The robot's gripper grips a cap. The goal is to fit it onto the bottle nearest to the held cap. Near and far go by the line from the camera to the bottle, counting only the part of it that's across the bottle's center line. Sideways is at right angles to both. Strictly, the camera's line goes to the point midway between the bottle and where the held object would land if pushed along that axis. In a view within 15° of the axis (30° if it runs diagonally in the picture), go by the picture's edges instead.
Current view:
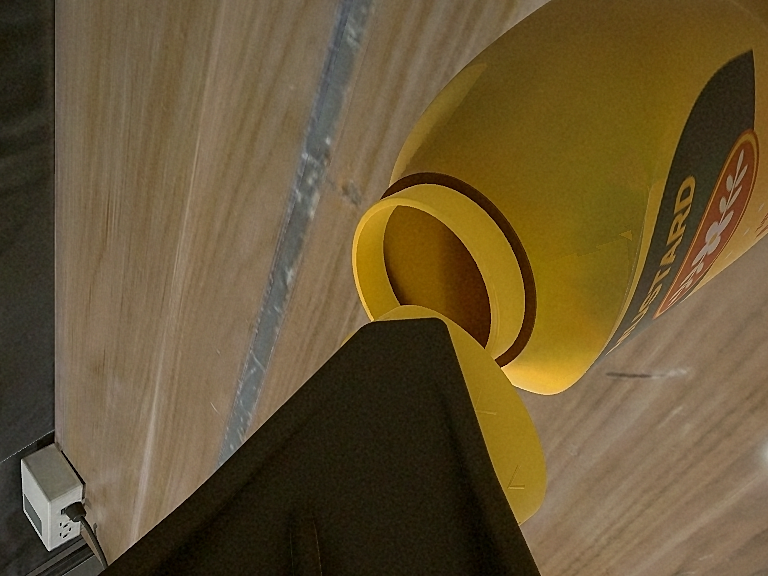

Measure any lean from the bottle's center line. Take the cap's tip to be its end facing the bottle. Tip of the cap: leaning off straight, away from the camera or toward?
Toward
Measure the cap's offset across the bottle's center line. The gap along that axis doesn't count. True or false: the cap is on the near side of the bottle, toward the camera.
True
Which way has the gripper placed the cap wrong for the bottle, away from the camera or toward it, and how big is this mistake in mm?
Toward the camera, 4.6 mm.
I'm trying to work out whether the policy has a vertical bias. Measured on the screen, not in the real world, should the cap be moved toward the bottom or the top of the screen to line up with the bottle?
Top
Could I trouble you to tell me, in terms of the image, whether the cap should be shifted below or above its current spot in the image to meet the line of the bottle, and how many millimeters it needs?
Above, 21.2 mm
